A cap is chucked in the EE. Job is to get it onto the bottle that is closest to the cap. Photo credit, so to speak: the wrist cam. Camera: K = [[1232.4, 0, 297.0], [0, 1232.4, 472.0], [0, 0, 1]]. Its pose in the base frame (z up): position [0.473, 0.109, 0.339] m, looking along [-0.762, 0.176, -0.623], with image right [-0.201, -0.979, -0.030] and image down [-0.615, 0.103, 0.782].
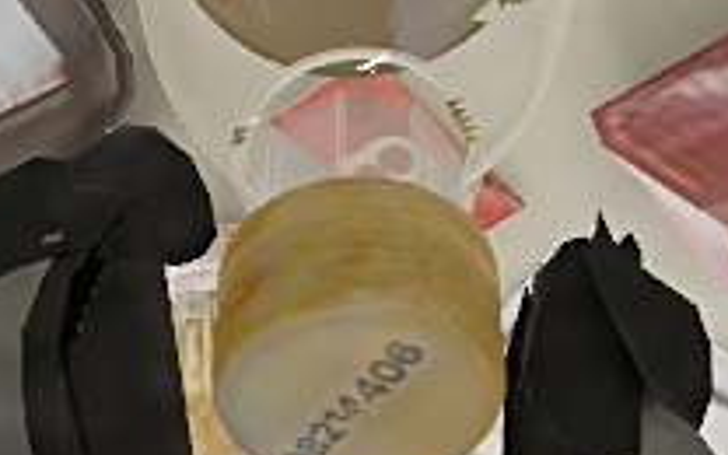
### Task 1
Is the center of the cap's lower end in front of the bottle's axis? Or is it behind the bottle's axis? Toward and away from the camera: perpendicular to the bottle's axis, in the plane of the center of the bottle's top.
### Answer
in front
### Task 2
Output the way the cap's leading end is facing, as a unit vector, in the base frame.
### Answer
[0.03, 0.00, -1.00]
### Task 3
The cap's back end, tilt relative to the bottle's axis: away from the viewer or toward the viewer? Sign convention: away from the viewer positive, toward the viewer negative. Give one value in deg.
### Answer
2
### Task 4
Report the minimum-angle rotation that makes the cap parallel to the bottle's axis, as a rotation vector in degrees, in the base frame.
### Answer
[0, 2, 0]
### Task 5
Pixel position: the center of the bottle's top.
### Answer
[360, 251]
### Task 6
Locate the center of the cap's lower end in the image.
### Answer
[357, 283]
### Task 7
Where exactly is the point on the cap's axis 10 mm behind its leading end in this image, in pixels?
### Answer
[357, 354]
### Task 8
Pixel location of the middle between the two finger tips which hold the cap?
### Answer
[358, 293]
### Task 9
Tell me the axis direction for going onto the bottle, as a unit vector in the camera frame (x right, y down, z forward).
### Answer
[0.03, -0.78, 0.62]
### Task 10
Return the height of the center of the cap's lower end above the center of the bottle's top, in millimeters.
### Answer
8.8
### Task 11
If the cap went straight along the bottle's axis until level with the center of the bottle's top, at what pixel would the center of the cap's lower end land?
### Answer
[357, 228]
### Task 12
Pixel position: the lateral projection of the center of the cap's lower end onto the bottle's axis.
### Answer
[360, 306]
